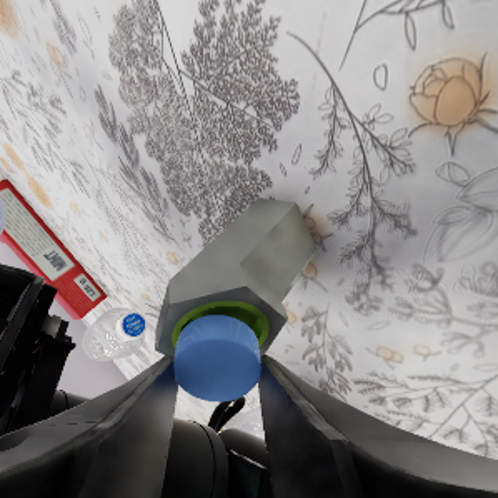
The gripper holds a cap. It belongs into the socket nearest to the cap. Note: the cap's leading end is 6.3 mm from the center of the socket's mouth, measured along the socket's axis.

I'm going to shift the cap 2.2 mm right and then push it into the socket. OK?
Not yet. Swing the cap's rear end 7° right and 13° farther from the camera, pivoting on its leading end. Then make that move, and slide it straight in.

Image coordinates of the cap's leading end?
(217, 347)

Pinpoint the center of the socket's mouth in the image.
(221, 335)

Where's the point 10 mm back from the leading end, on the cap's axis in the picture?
(216, 365)

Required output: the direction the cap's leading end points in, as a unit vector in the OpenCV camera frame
[0.03, -0.49, 0.87]

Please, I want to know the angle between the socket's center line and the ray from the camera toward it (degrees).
52°

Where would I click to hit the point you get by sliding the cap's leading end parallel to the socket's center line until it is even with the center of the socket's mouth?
(215, 335)

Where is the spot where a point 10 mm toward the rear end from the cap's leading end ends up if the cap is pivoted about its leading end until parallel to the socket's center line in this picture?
(221, 369)
